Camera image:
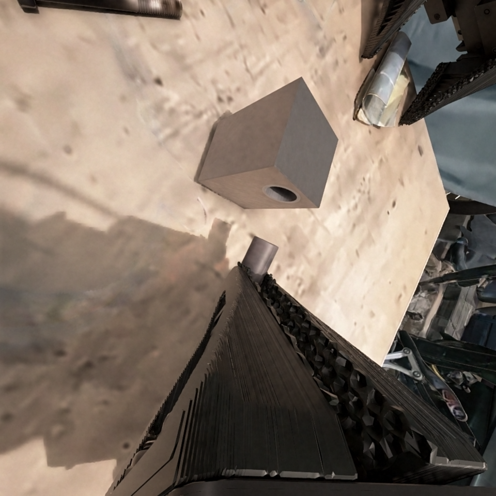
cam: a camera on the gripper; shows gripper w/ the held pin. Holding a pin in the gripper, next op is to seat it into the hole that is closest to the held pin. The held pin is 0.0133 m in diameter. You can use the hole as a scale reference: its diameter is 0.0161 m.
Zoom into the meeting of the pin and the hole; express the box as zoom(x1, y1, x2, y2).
zoom(210, 180, 360, 330)
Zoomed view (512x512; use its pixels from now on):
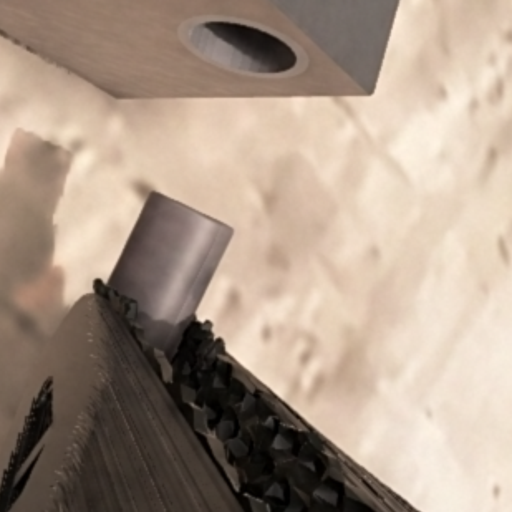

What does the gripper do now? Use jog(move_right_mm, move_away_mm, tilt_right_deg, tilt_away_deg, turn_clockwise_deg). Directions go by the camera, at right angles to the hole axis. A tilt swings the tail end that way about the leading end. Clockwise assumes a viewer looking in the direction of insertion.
jog(0.0, -0.5, 9, -9, 0)

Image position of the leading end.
(193, 209)

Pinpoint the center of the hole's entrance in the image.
(241, 49)

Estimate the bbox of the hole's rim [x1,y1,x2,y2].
[188, 21, 296, 73]

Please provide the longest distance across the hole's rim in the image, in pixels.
111

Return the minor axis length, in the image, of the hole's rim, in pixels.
44

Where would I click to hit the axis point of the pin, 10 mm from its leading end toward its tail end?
(163, 271)

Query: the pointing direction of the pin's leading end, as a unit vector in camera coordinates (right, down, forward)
[0.43, -0.90, -0.05]

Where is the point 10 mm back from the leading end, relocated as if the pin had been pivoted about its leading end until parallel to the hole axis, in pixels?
(173, 276)

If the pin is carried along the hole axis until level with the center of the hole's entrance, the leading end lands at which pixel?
(241, 50)

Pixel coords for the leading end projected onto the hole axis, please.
(193, 208)
